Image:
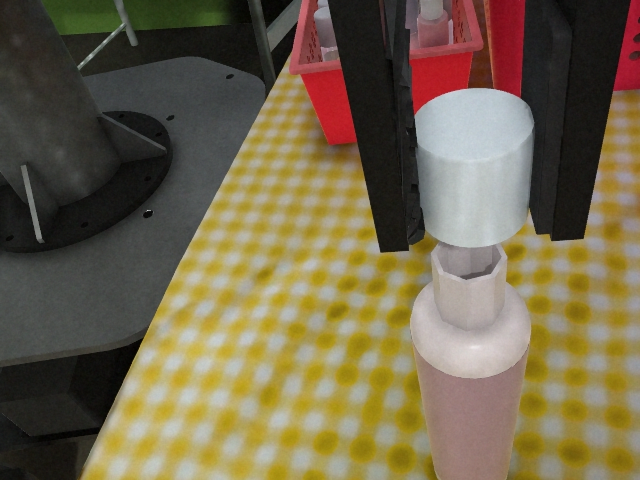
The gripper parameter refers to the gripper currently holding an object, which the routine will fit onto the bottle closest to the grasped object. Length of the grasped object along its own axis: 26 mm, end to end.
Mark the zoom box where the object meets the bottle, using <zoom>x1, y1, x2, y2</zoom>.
<zoom>280, 90, 580, 390</zoom>
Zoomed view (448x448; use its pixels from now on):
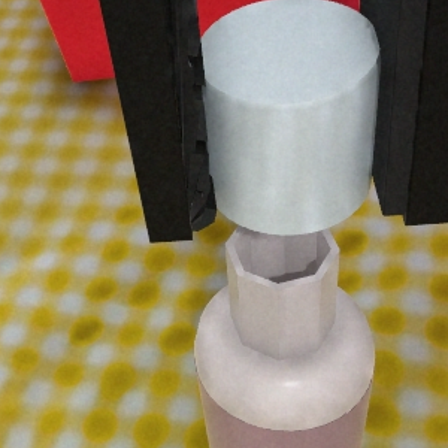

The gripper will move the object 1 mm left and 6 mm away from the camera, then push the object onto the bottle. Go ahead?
Yes. It's already straight, so go ahead.

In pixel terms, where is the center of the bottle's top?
(281, 247)

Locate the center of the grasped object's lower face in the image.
(287, 178)

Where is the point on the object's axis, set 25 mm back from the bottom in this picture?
(285, 51)

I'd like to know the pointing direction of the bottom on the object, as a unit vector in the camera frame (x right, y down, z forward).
[0.20, 0.68, 0.71]

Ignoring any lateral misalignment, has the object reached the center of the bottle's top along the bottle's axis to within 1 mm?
No

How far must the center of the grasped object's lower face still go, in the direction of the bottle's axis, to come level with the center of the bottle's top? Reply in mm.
24 mm

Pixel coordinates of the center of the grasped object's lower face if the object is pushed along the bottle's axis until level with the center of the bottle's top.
(286, 271)

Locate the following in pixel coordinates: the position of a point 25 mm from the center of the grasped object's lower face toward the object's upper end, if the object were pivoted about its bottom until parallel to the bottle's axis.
(288, 50)
